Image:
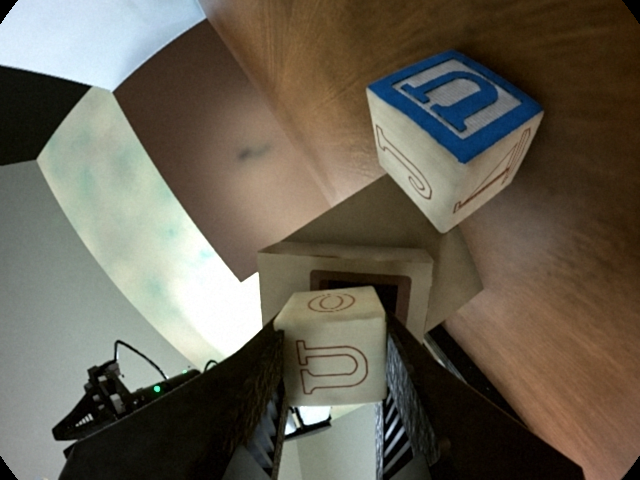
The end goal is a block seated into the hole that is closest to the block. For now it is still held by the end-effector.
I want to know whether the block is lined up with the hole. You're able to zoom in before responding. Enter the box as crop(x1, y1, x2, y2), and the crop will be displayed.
crop(220, 240, 420, 440)
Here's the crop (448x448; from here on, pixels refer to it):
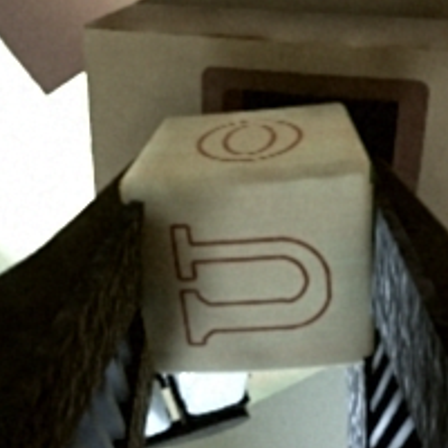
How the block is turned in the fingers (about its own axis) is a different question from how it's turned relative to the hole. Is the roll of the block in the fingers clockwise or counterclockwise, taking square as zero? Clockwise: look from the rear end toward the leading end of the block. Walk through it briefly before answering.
Across its leading end, its midline runs from (173, 199) to (350, 186)
Square in the fingers, that would run from (172, 189) to (350, 197)
So it's rolled about 8° counterclockwise
=> Counterclockwise
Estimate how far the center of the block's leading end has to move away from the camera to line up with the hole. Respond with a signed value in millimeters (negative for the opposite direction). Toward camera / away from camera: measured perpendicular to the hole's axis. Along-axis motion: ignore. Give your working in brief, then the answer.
Leading end at (261, 194), hole at (307, 178)
Gap along the axis ≈ 7.2 mm
Pushed straight in, it lands at (268, 176)
Its miss has a component of 9.8 px away from the camera
Scale that way ≈ 4.93 px/mm
Offset = 9.8 / 4.93 = 2.0 mm
=> -2.0
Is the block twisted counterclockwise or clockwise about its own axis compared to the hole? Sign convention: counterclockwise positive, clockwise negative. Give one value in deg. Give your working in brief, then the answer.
Across its leading end, its midline runs from (173, 199) to (350, 186)
Matched to the hole, that would run from (172, 189) to (350, 196)
So it's rolled about 8° counterclockwise
=> 8
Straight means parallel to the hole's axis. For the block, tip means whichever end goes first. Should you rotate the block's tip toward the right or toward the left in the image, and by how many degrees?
Toward the right, 7°
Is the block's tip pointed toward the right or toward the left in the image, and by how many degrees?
Toward the left, 7°
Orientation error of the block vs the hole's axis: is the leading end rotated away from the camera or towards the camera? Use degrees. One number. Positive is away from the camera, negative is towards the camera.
8
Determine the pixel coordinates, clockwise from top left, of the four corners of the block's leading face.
(162, 116), (344, 100), (353, 263), (184, 275)
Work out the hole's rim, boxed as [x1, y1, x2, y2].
[220, 88, 406, 259]
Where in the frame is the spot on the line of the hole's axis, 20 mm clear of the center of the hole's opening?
(291, 237)
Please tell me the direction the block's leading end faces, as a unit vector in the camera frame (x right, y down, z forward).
[0.09, -0.06, 0.99]
